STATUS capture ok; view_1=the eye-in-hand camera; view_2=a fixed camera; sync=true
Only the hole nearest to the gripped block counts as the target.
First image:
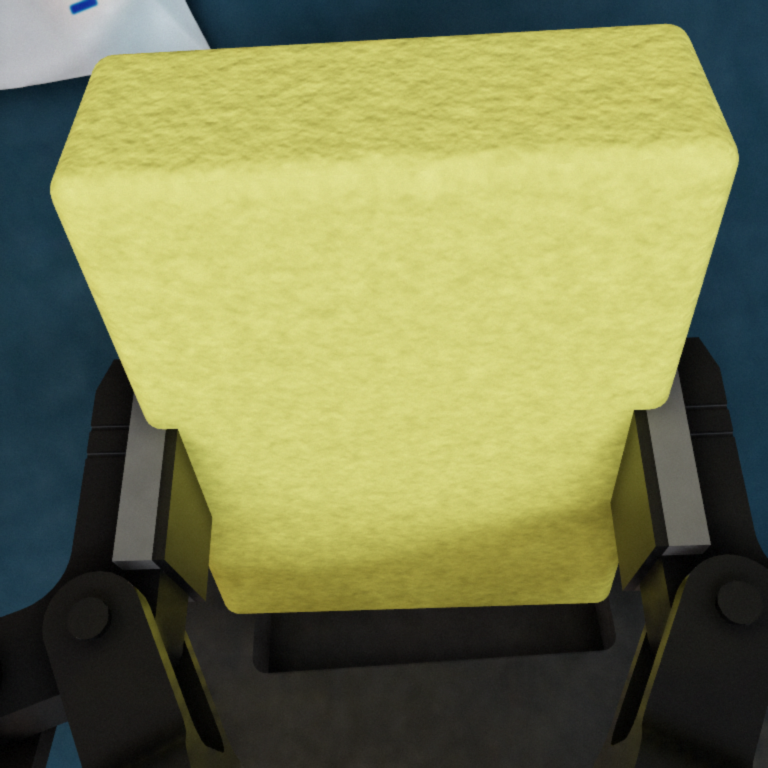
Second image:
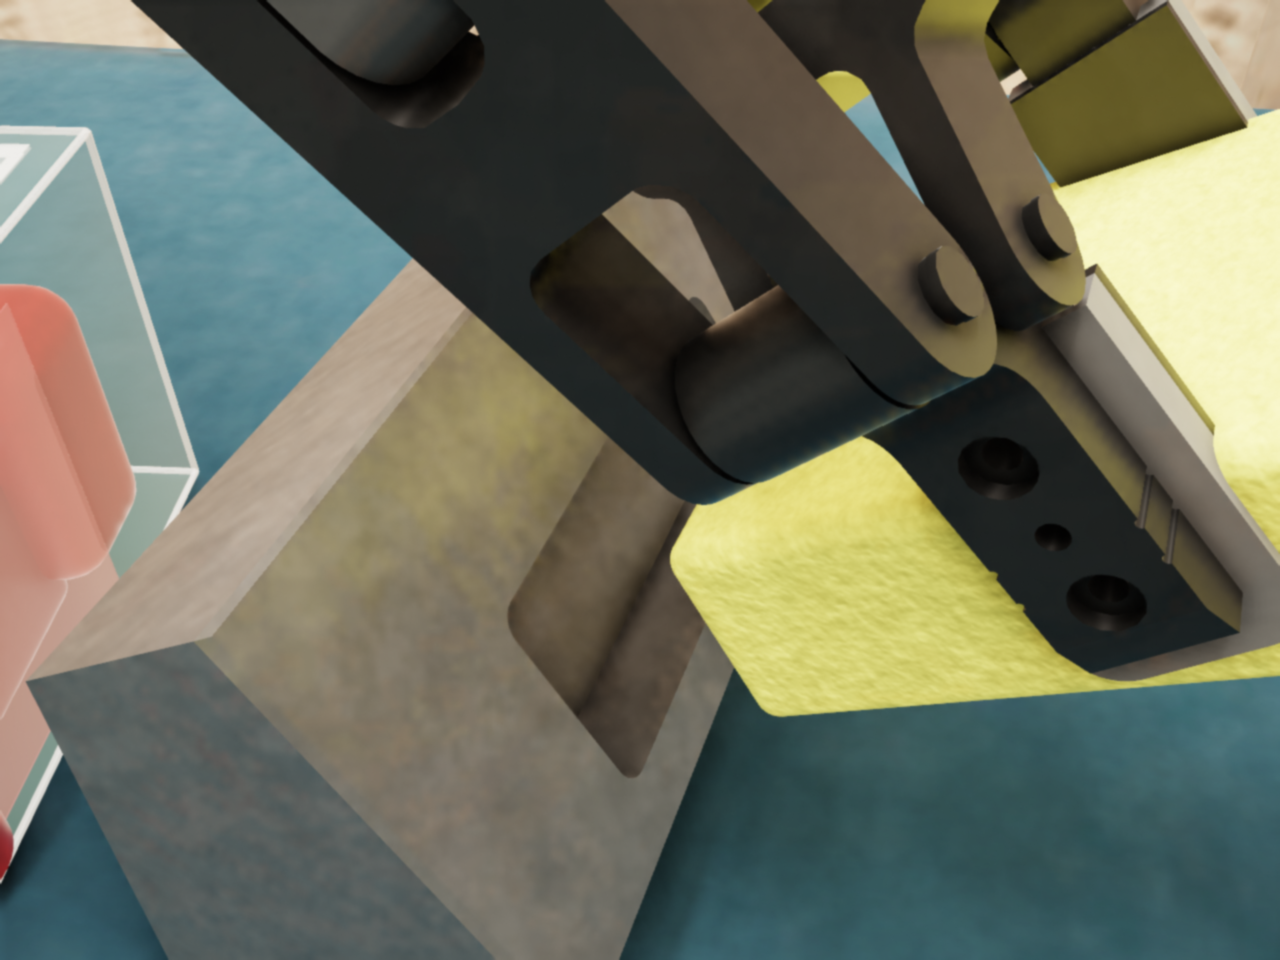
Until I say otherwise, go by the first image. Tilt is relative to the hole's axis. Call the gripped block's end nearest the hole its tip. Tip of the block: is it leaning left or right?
Left.
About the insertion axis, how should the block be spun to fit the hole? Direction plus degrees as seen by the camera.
CCW 2°
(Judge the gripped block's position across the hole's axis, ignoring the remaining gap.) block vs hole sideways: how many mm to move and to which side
2 mm, right
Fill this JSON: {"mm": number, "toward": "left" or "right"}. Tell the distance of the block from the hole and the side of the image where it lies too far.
{"mm": 2, "toward": "left"}
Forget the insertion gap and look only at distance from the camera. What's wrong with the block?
Too close to the camera.
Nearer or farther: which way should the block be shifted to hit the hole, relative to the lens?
Farther
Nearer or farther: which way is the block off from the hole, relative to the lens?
Nearer
